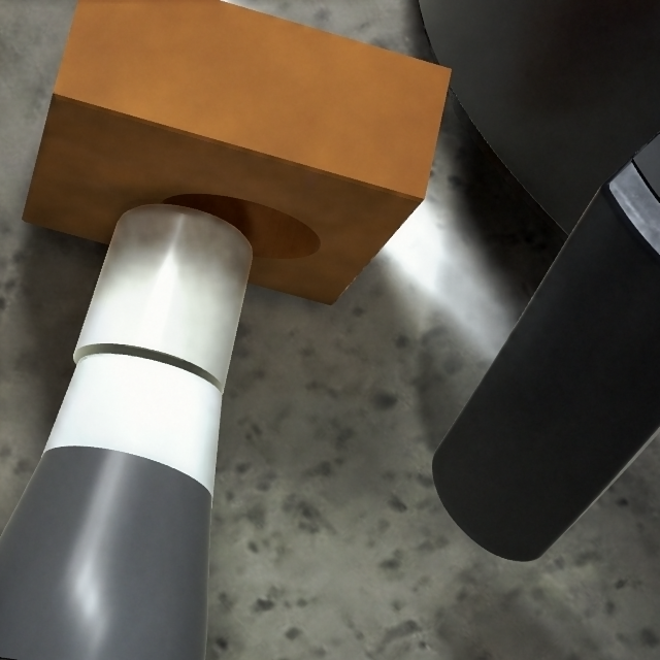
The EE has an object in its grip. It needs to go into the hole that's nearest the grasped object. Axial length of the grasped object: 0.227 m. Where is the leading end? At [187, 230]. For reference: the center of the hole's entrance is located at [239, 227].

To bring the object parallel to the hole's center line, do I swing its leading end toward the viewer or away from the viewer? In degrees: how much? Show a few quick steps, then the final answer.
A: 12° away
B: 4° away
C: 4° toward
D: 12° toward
Leading end at [187, 230]
50 mm back along its center line: [135, 438]
If it were straight, that would be at [135, 443]
The difference has a component of 3.9 px toward the viewer
At about 1.02 px/mm, that's 3.9 / 1.02 = 3.8 mm
Its tail end leans asin(3.8 / 50) = 4° that way, so its leading end points away from the viewer
Final answer: C

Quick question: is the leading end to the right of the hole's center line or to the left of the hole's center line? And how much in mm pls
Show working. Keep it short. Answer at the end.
Leading end at [187, 230], hole at [239, 227]
Gap along the axis ≈ 3.4 mm
Pushed straight in, it lands at [190, 216]
Its miss has a component of 49.8 px to the left
Scale that way ≈ 4.47 px/mm
Offset = 49.8 / 4.47 = 11.1 mm
Final answer: Left, 11.1 mm

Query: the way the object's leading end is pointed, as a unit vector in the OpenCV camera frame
[0.20, -0.91, 0.37]

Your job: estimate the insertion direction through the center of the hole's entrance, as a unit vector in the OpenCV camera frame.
[0.20, -0.93, 0.29]

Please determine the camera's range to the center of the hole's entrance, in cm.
43.7 cm
